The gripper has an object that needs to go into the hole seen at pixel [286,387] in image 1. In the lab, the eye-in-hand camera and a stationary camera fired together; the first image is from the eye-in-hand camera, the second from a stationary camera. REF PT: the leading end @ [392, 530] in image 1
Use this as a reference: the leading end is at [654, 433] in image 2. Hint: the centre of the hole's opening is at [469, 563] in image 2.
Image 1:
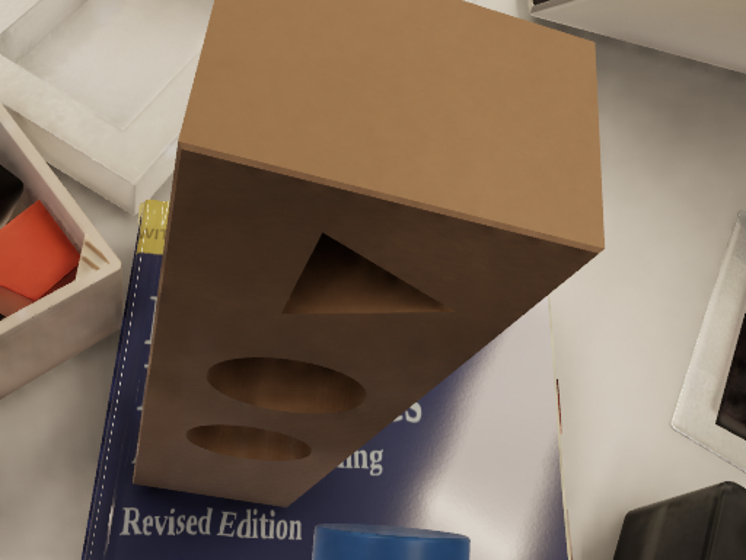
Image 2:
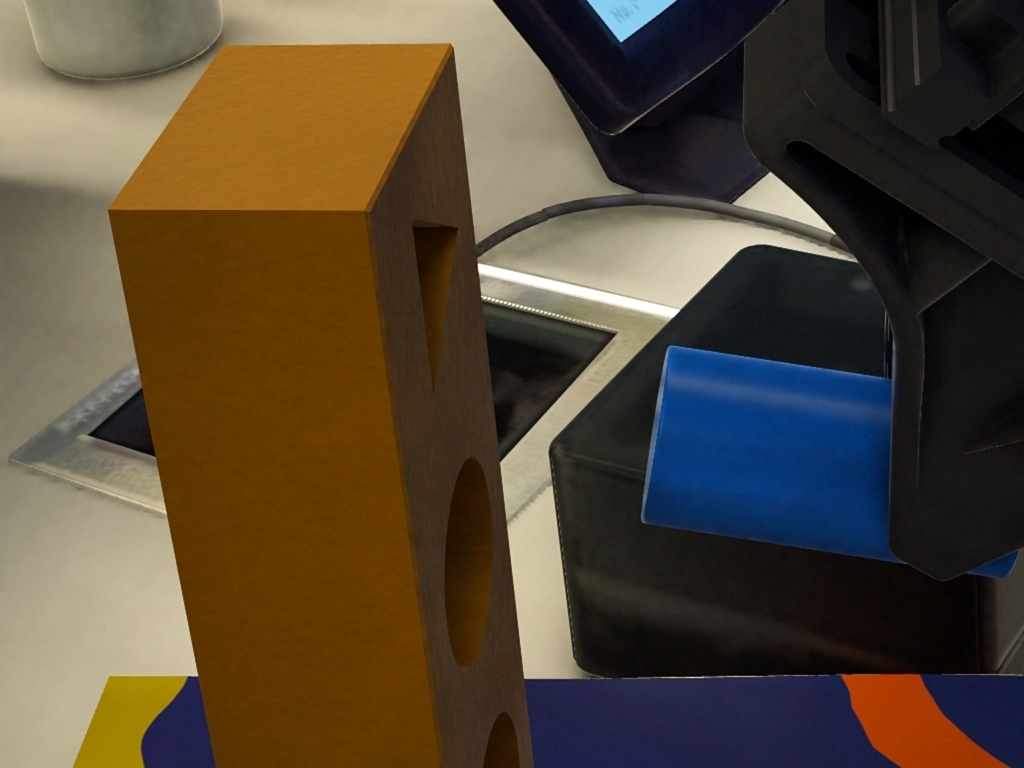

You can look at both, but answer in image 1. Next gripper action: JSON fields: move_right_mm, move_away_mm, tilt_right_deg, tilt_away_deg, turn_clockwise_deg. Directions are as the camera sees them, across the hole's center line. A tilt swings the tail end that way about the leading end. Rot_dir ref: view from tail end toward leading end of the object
{"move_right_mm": -24.2, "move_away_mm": 6.0, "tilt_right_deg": -2, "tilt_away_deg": -13, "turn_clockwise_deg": 0}
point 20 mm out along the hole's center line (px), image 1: [272, 482]
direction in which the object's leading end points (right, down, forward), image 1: [0.07, -0.97, 0.25]
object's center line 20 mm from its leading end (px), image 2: [775, 452]
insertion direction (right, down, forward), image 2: [-0.98, -0.02, 0.21]
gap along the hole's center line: 27.6 mm
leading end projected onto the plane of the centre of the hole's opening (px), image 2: [489, 430]
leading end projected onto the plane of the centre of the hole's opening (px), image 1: [403, 391]
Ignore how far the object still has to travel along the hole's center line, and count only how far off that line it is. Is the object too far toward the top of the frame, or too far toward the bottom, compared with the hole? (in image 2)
Too far toward the top
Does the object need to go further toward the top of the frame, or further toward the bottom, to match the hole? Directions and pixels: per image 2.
Further toward the bottom
